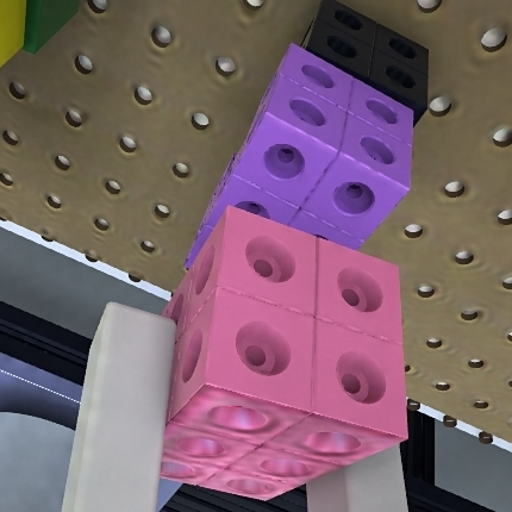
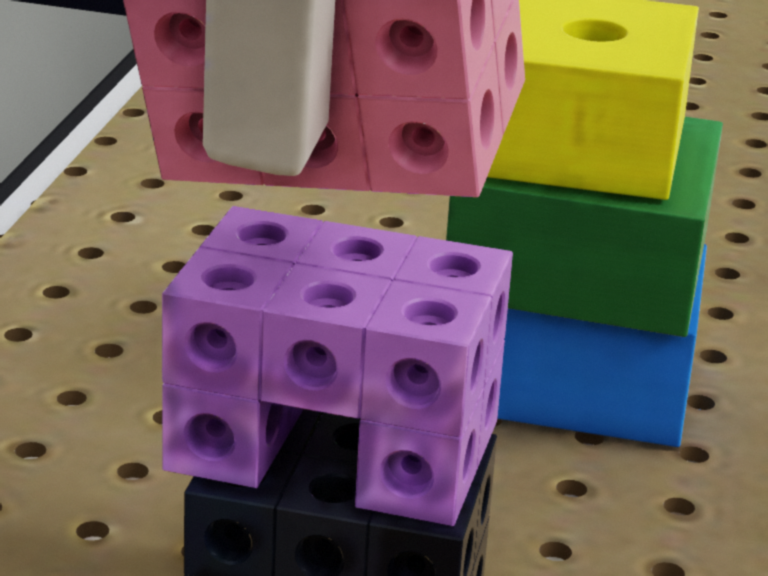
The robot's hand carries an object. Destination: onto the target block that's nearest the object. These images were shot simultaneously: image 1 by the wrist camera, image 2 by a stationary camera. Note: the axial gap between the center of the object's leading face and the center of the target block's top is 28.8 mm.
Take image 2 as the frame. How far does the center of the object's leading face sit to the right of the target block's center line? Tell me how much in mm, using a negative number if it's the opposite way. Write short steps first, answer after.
Leading end at [347, 129], target block at [342, 270]
Gap along the axis ≈ 28.8 mm
Pushed straight on, it lands at [340, 266]
Its miss has a component of 2.7 px left
Scale that way ≈ 5.16 px/mm
Offset = 2.7 / 5.16 = 0.5 mm
Answer: -0.5
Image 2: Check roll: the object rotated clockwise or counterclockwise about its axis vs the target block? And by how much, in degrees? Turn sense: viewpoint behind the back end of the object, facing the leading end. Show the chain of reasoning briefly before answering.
Across its leading end, its midline runs from [197, 122] to [503, 136]
Matched to the target block, that would run from [196, 123] to [503, 135]
So it's rolled about 1° clockwise
Answer: 1° clockwise
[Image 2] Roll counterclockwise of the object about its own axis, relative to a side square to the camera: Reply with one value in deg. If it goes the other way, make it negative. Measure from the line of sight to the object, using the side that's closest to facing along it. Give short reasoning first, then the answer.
Across its leading end, its midline runs from [197, 122] to [503, 136]
Square to the camera, that would run from [188, 152] to [505, 106]
So it's rolled about 20° clockwise
Answer: -20
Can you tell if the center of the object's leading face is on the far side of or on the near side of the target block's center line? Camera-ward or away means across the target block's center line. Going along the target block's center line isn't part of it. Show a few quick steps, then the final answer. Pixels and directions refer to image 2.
Image 2: leading end at [347, 129], target block at [342, 270]
Image 1: leading end at [256, 304], target block at [282, 233]
Let g be the gap along the axis, d the offset away from image 2's camera, and s the offset to the right in image 2
s ≈ -0.5 mm
In image 2 it looks 26.4 mm out along the axis: 0.89 g + 0.46 d = 26.4
In image 1 it looks -1.7 mm across the axis (right is positive): -1.0 d + 0.03 s = -1.7
Solving: g = 28.8 mm, d = 1.7 mm
Answer: far side
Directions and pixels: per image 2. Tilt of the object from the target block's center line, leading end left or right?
right
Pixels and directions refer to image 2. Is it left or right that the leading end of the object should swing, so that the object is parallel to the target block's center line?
left
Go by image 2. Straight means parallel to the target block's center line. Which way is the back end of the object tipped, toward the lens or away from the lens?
Toward the lens
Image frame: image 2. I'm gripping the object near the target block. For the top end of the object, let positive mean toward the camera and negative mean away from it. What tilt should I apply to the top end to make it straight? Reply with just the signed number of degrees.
-9
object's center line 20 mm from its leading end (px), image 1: [250, 375]
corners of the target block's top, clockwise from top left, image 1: [264, 109], [412, 189], [295, 322], [181, 267]
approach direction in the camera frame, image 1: [0.25, -0.74, 0.62]
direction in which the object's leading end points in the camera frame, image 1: [0.12, -0.87, 0.49]
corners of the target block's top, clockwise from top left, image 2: [230, 203], [515, 250], [470, 346], [159, 292]
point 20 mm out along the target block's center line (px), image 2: [347, 176]
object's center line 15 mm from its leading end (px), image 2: [337, 59]
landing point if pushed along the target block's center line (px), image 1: [276, 233]
